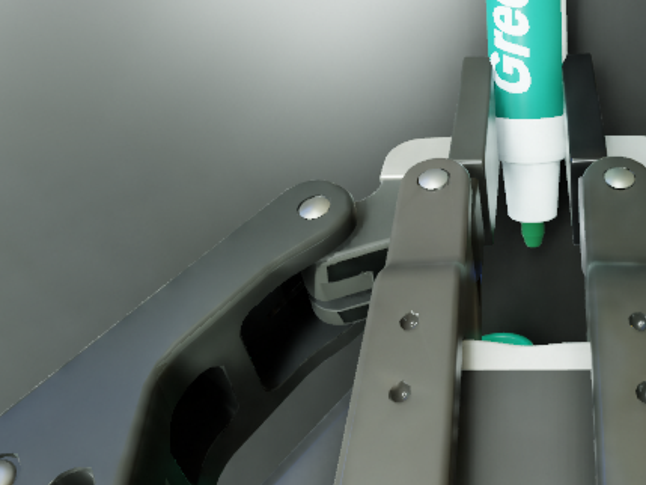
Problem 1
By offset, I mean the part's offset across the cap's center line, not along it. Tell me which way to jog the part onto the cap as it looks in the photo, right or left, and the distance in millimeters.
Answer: Left, 9.1 millimeters
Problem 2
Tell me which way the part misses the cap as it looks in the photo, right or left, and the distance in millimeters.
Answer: Right, 9.1 millimeters
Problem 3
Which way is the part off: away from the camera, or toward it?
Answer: toward
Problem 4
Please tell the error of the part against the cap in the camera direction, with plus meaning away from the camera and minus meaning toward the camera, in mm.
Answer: -2.6 mm
